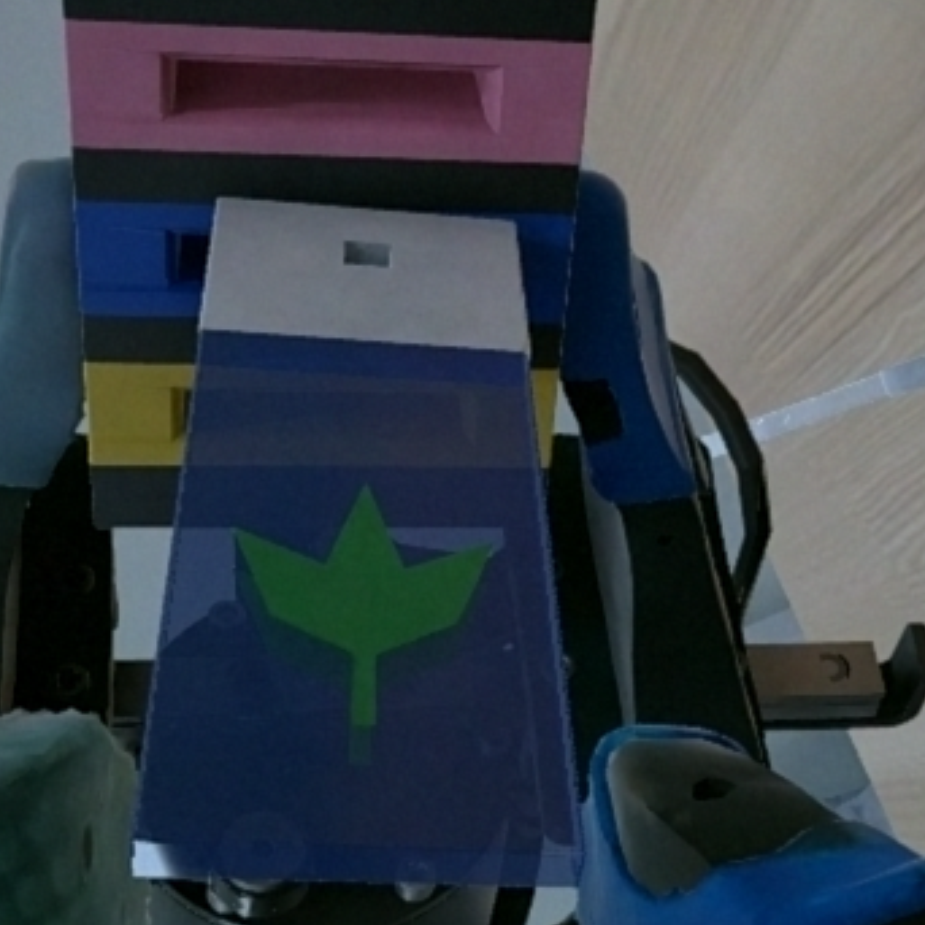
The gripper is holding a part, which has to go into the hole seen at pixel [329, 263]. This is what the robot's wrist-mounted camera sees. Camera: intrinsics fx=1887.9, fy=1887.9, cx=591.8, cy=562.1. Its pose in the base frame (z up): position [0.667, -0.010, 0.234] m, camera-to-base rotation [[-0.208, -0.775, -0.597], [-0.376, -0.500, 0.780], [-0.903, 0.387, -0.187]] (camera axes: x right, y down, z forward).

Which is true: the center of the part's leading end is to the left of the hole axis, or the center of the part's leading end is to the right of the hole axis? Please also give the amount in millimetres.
3.6 mm right

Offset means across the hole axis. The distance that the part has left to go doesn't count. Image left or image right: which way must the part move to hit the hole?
Image left

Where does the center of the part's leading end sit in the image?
[367, 224]

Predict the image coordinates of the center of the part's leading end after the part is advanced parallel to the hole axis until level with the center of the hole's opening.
[366, 217]

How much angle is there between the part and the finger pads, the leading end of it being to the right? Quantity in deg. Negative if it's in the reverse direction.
-3

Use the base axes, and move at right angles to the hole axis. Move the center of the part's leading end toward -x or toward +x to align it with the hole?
-x

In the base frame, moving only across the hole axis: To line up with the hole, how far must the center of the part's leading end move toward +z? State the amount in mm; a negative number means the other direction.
+4.3

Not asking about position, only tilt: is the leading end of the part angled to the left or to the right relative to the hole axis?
Right

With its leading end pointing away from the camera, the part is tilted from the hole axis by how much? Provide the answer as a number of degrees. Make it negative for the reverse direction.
-3

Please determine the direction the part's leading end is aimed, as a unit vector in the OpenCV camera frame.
[-0.09, -0.62, 0.78]

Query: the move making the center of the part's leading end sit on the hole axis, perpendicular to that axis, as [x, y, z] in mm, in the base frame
[-3.5, 1.1, 4.3]

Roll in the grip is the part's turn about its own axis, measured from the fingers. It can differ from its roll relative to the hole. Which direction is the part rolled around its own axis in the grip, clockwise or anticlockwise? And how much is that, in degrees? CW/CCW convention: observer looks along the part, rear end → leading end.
7° clockwise

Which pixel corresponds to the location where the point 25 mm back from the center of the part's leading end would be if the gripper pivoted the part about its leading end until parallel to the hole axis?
[382, 364]

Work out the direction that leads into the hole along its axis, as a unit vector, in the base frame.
[0.00, 0.97, -0.25]

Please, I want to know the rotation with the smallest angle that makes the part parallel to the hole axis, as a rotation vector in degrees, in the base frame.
[4, 1, 2]

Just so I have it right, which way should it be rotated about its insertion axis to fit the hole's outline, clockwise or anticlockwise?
Anticlockwise

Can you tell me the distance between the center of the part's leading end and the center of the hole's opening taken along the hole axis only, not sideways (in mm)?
1.4

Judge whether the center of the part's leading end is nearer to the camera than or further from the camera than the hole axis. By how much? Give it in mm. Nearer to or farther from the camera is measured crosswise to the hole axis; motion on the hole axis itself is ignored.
4.3 mm nearer

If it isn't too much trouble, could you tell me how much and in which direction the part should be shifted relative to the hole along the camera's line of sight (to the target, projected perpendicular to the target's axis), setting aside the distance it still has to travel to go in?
4.3 mm away from the camera
